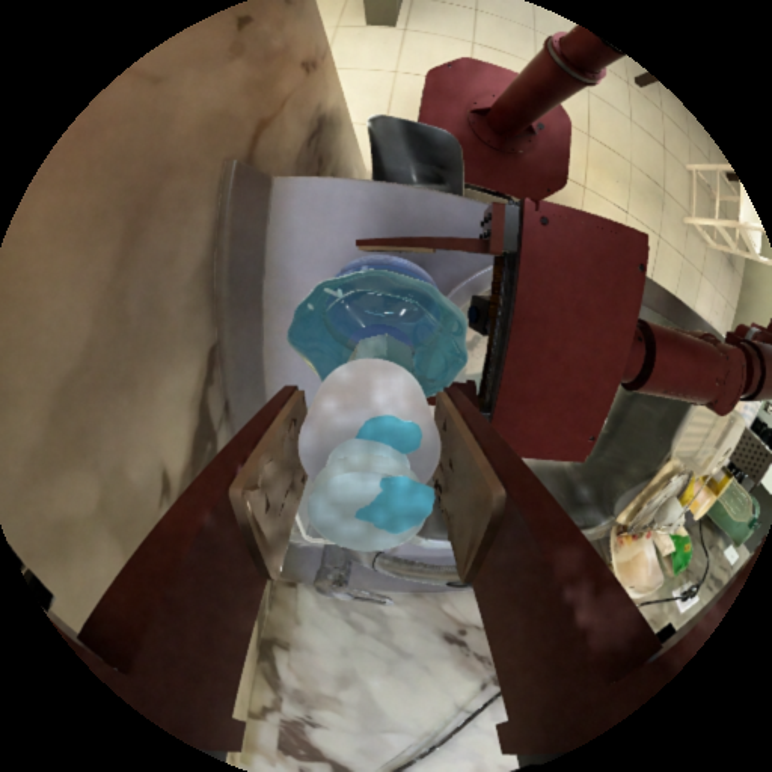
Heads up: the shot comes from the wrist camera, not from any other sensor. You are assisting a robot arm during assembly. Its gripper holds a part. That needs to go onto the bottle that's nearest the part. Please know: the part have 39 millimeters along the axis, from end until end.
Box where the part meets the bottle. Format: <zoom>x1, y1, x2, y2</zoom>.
<zoom>250, 300, 590, 640</zoom>
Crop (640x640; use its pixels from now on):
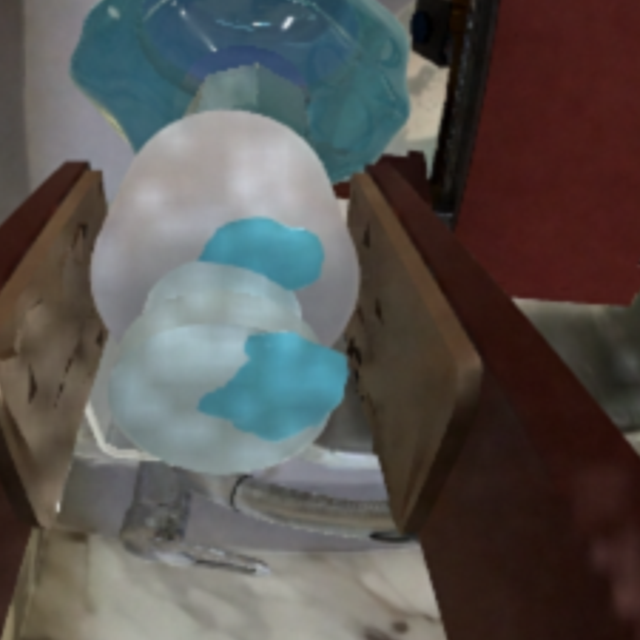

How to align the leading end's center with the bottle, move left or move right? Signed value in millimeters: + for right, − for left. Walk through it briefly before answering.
Leading end at [226, 213], bottle at [245, 173]
Gap along the axis ≈ 11.9 mm
Pushed straight on, it lands at [230, 173]
Its miss has a component of 14.5 px left
Scale that way ≈ 6.09 px/mm
Offset = 14.5 / 6.09 = 2.4 mm
Answer: 2.4

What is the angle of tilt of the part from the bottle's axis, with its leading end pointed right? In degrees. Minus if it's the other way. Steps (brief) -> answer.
Leading end at [226, 213]
30 mm back along its center line: [222, 350]
If it were straight, that would be at [212, 374]
The difference has a component of 9.0 px right
At about 10.2 px/mm, that's 9.0 / 10.2 = 0.9 mm
Its tail end leans asin(0.9 / 30) = 2° that way, so its leading end points left
Answer: -2

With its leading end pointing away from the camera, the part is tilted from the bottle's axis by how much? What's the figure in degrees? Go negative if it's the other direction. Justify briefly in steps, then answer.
If it were straight, the part would be seen about 33° from end-on
It's seen about 26° from end-on
Its tail end leans 33 - 26 = 7° towards the camera, so its leading end points away from the camera
Answer: 7

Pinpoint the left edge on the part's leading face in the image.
[121, 206]

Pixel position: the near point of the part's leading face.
[233, 109]

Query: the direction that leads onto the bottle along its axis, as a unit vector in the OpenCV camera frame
[0.00, -0.46, 0.89]

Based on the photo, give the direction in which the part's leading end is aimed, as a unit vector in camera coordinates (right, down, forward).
[-0.03, -0.36, 0.93]

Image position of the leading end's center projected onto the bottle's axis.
[243, 213]

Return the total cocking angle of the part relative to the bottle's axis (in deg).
7
